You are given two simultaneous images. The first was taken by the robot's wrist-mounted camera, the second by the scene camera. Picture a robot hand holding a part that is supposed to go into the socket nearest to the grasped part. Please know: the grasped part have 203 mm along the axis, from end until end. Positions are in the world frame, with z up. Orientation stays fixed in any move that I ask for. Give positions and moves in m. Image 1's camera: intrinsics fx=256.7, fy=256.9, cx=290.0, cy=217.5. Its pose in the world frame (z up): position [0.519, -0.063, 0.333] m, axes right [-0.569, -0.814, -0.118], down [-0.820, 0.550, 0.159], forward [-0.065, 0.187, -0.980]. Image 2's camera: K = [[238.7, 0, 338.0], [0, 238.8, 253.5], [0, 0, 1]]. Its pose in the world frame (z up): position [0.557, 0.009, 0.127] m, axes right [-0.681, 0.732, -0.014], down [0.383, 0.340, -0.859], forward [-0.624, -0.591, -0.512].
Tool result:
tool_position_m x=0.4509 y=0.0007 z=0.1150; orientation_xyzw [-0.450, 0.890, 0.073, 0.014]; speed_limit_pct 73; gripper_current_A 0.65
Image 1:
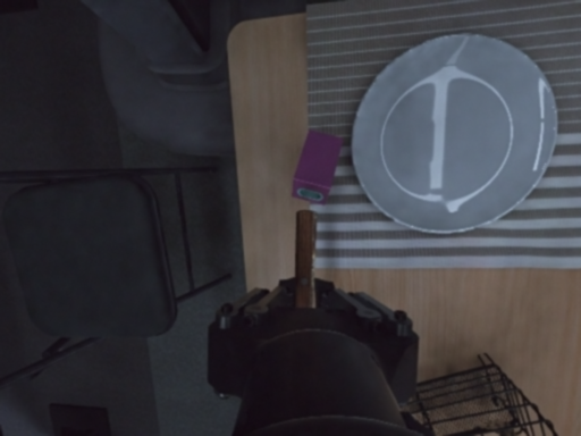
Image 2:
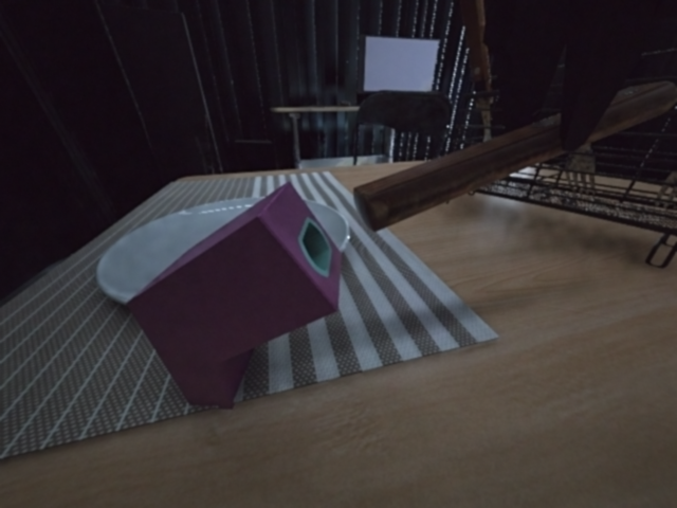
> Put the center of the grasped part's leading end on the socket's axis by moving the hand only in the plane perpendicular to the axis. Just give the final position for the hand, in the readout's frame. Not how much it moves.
x=0.4507 y=0.0026 z=0.1125
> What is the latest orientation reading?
[-0.450, 0.890, 0.073, 0.014]
